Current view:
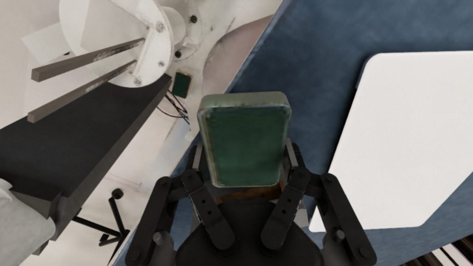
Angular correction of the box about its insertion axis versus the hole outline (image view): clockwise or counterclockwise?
counterclockwise
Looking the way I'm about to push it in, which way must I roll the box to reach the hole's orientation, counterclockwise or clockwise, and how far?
Counterclockwise, 4°.
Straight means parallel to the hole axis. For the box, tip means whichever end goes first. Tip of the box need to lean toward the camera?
Yes
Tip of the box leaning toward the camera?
No
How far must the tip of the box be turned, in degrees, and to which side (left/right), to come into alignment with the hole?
12 degrees, right
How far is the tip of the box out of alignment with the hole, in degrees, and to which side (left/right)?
12 degrees, left
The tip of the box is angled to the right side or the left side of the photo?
It is angled to the left side.
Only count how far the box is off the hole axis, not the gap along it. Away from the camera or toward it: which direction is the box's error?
Away from the camera.
